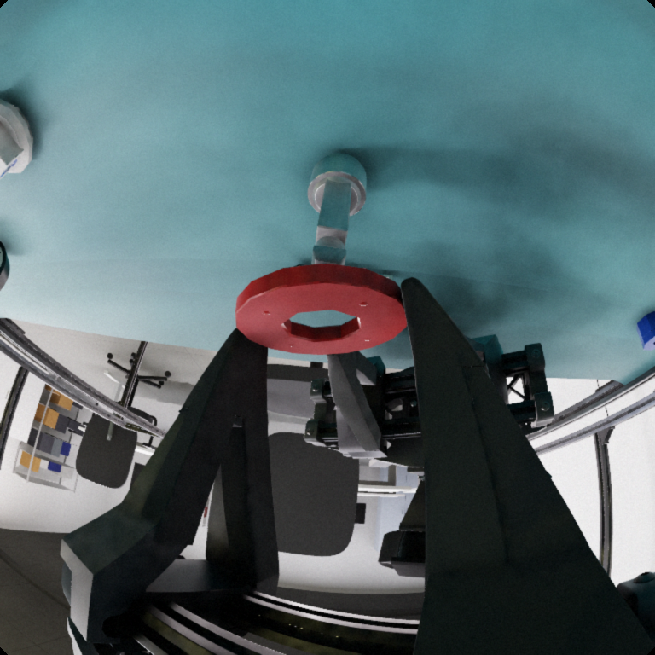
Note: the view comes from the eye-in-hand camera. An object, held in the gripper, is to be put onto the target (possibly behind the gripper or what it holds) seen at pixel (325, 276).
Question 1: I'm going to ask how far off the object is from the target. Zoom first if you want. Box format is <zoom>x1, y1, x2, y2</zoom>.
<zoom>210, 180, 450, 420</zoom>
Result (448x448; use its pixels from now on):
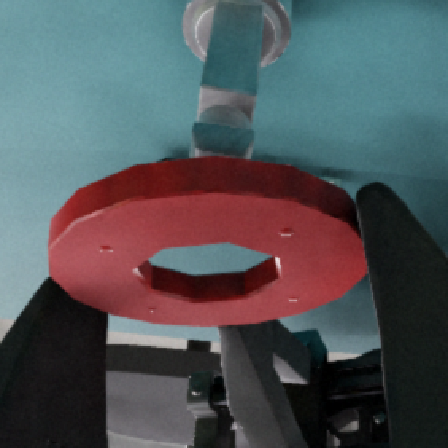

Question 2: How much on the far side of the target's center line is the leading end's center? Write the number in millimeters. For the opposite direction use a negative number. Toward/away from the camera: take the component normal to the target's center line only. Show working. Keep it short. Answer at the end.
Leading end at [208, 244], target at [216, 181]
Gap along the axis ≈ 11.7 mm
Pushed straight on, it lands at [217, 179]
Its miss has a component of 1.6 px closer to the camera
Scale that way ≈ 4.33 px/mm
Offset = 1.6 / 4.33 = 0.4 mm
Answer: -0.4

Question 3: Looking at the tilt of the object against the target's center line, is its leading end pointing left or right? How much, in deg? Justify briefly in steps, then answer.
Leading end at [208, 244]
10 mm back along its center line: [210, 313]
If it were straight, that would be at [200, 308]
The difference has a component of 9.9 px right
At about 7.69 px/mm, that's 9.9 / 7.69 = 1.3 mm
Its back end leans asin(1.3 / 10) = 7° that way, so its leading end points left
Answer: left, 7°

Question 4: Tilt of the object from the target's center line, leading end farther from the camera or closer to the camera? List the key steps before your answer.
Leading end at [208, 244]
10 mm back along its center line: [210, 313]
If it were straight, that would be at [200, 308]
The difference has a component of 4.8 px farther from the camera
At about 3.59 px/mm, that's 4.8 / 3.59 = 1.3 mm
Its back end leans asin(1.3 / 10) = 7° that way, so its leading end points closer to the camera
Answer: closer

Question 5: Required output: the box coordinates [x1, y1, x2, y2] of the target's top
[187, 147, 248, 211]

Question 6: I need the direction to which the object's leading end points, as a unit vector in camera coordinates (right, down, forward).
[-0.02, -0.92, 0.39]

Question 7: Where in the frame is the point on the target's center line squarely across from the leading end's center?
[208, 245]

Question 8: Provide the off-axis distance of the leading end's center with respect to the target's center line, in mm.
0.4 mm
